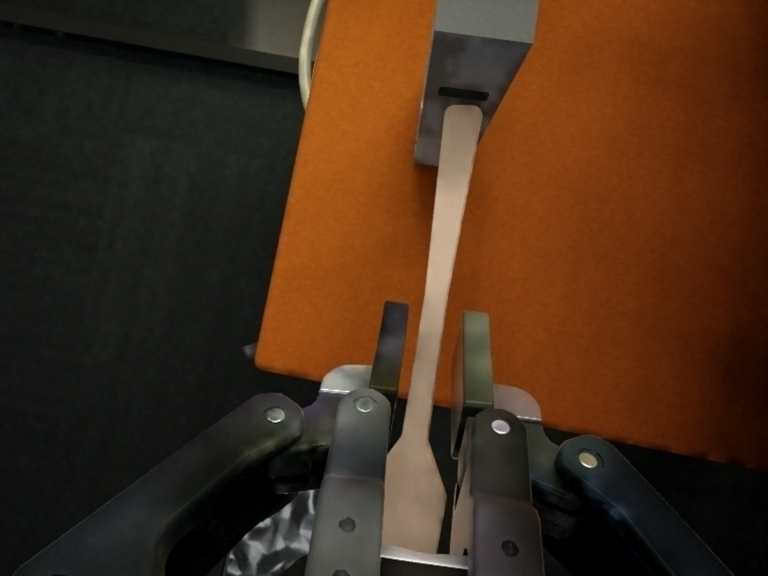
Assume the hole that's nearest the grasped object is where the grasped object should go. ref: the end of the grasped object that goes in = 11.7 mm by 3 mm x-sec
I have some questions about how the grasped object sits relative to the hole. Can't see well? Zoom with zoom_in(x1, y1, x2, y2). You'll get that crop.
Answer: zoom_in(400, 50, 580, 230)
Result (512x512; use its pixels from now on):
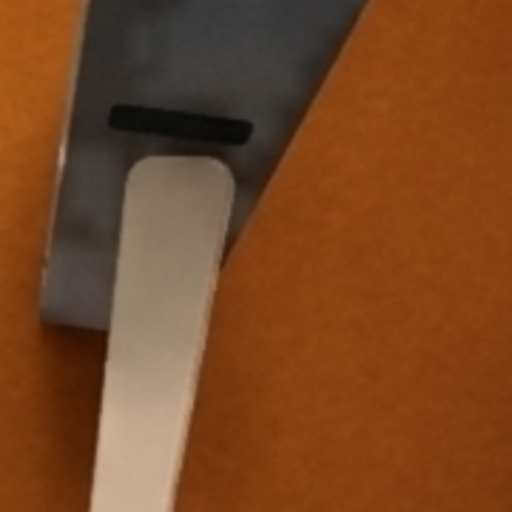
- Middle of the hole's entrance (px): (180, 125)
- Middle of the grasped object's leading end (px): (183, 159)
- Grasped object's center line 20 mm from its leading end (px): (157, 337)
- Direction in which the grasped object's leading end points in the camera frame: [0.15, -0.99, 0.05]
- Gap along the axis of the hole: 0.0056 m
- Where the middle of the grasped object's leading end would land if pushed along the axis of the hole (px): (190, 110)
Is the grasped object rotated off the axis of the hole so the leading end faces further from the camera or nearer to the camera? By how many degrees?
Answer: 1 deg further
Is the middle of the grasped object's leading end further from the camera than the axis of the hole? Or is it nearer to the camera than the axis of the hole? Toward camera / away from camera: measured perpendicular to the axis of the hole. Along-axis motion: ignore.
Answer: Nearer
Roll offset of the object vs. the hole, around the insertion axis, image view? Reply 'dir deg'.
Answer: ccw 17
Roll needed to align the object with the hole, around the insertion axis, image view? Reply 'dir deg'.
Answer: cw 17
